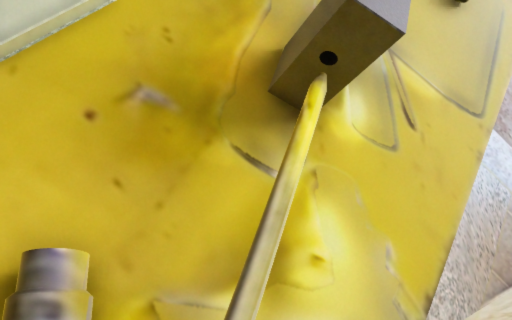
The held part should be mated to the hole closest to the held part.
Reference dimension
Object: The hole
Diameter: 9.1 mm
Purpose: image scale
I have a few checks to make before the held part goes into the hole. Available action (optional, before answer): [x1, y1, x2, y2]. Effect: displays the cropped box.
[280, 30, 390, 140]
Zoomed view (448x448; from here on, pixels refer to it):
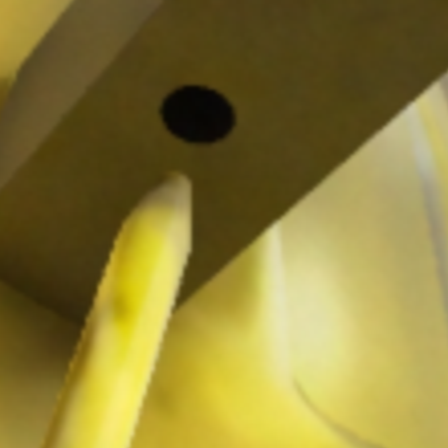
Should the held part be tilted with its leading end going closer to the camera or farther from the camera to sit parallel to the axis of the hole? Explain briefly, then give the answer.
If it were straight, the held part would be seen about 44° from end-on
It's seen about 34° from end-on
Its rear end leans 44 - 34 = 10° closer to the camera, so its leading end points farther from the camera
Answer: Closer
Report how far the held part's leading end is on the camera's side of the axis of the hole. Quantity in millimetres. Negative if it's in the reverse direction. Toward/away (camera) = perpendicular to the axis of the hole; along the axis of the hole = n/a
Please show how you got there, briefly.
Leading end at (173, 185), hole at (197, 115)
Gap along the axis ≈ 13.0 mm
Pushed straight in, it lands at (195, 111)
Its miss has a component of 3.6 px closer to the camera
Scale that way ≈ 6.43 px/mm
Offset = 3.6 / 6.43 = 0.6 mm
Answer: 0.6
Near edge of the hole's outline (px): (206, 86)
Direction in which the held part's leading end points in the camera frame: [0.30, -0.69, 0.66]
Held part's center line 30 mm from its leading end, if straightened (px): (116, 380)
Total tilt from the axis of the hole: 10°
